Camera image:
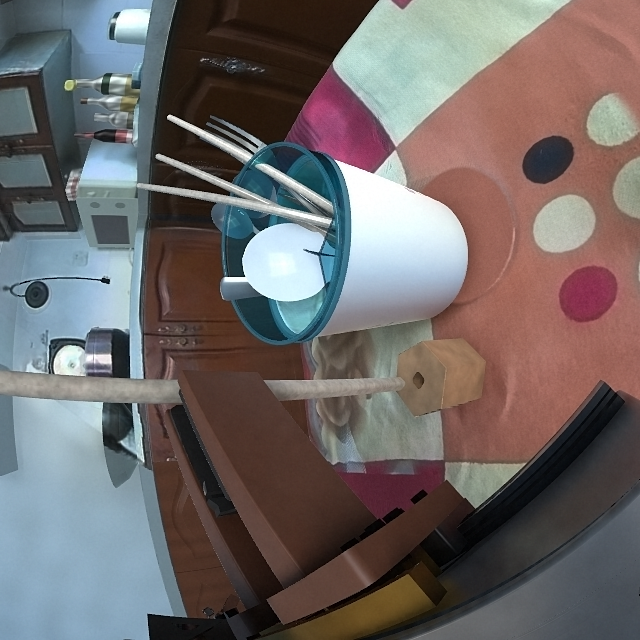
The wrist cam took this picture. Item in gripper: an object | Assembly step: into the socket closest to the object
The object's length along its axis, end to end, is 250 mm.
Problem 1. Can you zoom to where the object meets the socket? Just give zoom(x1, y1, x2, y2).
zoom(340, 320, 450, 430)
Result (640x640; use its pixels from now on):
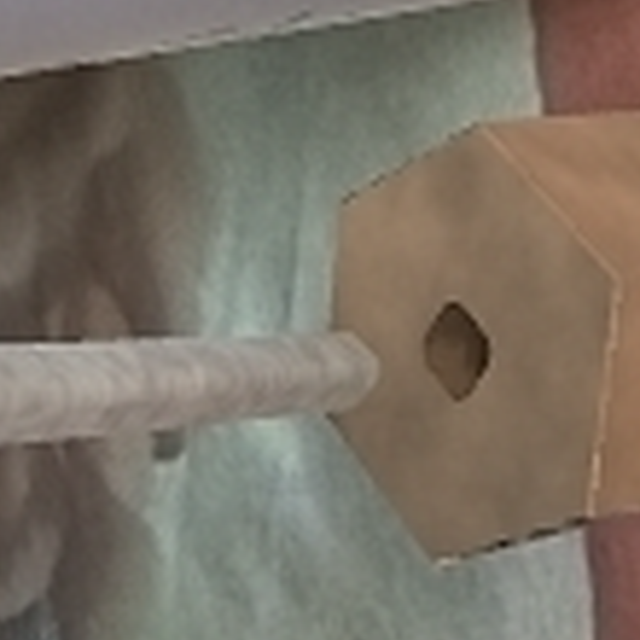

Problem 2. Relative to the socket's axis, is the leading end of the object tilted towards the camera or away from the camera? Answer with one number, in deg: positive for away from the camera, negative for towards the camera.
+21

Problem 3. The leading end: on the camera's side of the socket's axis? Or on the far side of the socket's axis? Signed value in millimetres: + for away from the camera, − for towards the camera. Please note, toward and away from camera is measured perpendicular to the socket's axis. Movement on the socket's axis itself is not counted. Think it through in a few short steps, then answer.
Leading end at (349, 370), socket at (456, 351)
Gap along the axis ≈ 21.4 mm
Pushed straight in, it lands at (496, 346)
Its miss has a component of 40.8 px towards the camera
Scale that way ≈ 6.33 px/mm
Offset = 40.8 / 6.33 = 6.4 mm
=> -6.4

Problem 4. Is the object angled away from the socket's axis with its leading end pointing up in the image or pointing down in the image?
down
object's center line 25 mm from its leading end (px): (218, 380)
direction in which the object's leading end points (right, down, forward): [0.67, 0.12, 0.73]
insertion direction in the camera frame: [0.89, 0.00, 0.46]
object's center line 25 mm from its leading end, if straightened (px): (149, 399)
